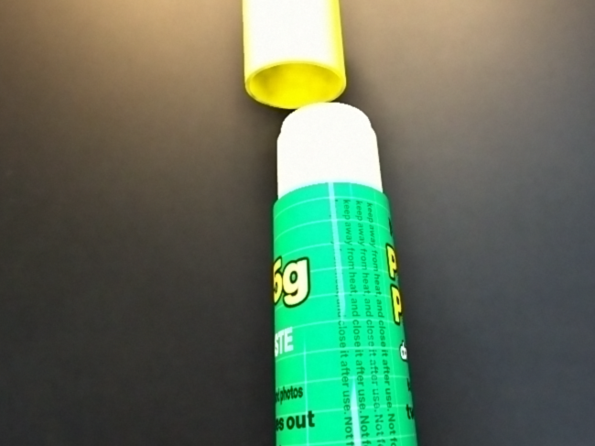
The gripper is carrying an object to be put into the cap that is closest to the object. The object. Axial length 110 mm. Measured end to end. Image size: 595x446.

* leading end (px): (326, 129)
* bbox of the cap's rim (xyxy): [249, 63, 341, 107]
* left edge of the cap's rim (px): (249, 89)
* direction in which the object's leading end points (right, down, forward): [-0.08, -0.91, 0.40]
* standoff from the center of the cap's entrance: 18 mm
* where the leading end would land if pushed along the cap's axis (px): (322, 70)
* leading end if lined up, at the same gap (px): (299, 143)

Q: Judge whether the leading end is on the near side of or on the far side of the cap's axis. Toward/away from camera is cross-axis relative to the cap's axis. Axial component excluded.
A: near side

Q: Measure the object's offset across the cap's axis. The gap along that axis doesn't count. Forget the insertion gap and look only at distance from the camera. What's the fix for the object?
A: Move it away from the camera.

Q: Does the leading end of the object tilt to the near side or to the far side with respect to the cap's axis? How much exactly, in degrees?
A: 11.9° to the far side

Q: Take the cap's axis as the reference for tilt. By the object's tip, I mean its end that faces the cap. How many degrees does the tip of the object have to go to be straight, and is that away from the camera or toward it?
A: 11.9°, toward the camera

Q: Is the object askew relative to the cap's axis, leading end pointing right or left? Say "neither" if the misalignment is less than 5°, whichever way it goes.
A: neither
